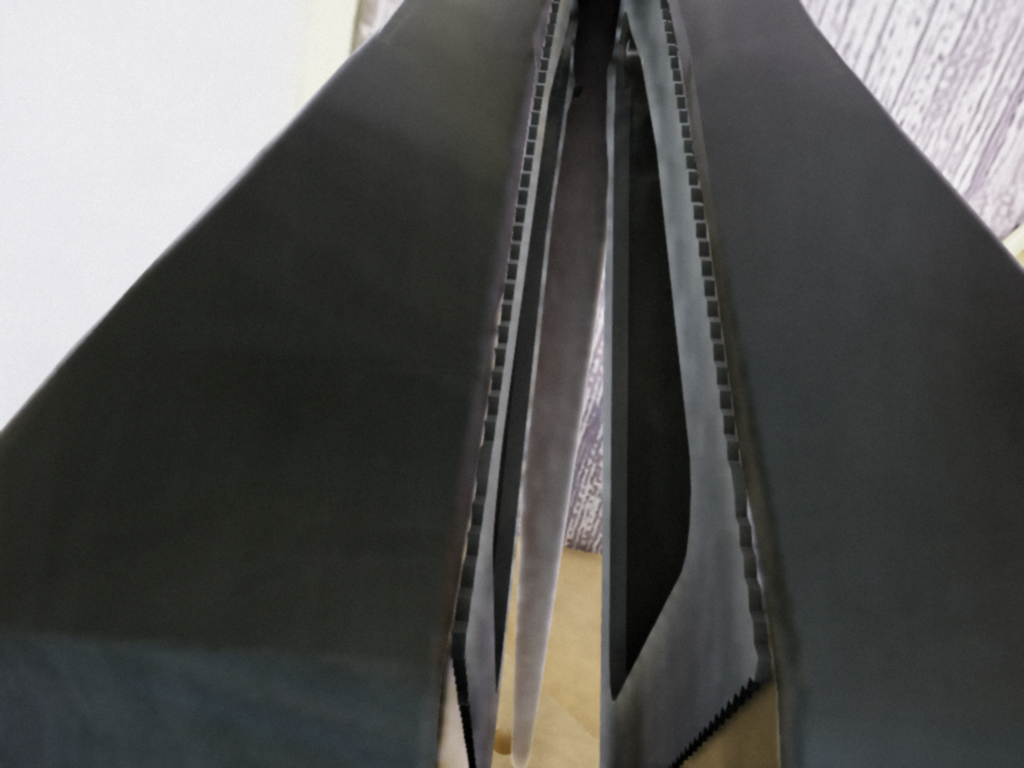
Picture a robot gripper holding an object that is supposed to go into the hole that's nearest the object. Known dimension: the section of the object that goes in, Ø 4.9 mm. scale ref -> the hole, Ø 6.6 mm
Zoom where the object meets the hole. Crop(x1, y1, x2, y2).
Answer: crop(460, 658, 570, 768)
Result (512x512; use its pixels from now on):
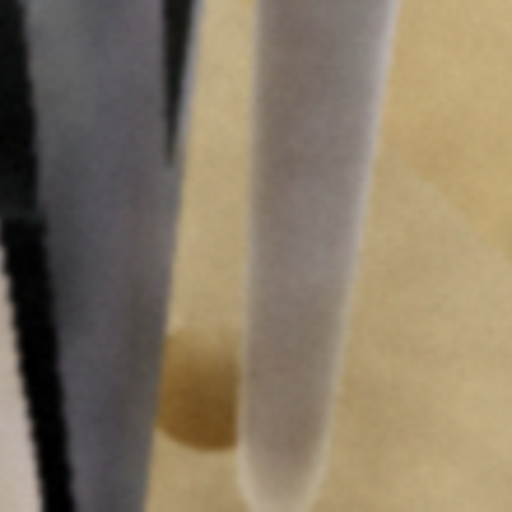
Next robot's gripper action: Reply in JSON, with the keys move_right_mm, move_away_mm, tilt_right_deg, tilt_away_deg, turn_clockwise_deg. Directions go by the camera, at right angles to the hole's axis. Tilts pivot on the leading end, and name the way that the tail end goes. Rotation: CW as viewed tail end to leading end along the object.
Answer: {"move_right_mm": -3.4, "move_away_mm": 9.0, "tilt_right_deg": 0, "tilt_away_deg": 12, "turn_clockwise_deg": 0}
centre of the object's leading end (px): (279, 483)
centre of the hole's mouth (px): (212, 386)
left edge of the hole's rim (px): (140, 380)
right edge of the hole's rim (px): (284, 392)
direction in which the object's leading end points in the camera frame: [-0.03, 0.58, 0.81]
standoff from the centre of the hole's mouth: 8 mm
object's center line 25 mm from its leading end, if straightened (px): (307, 161)
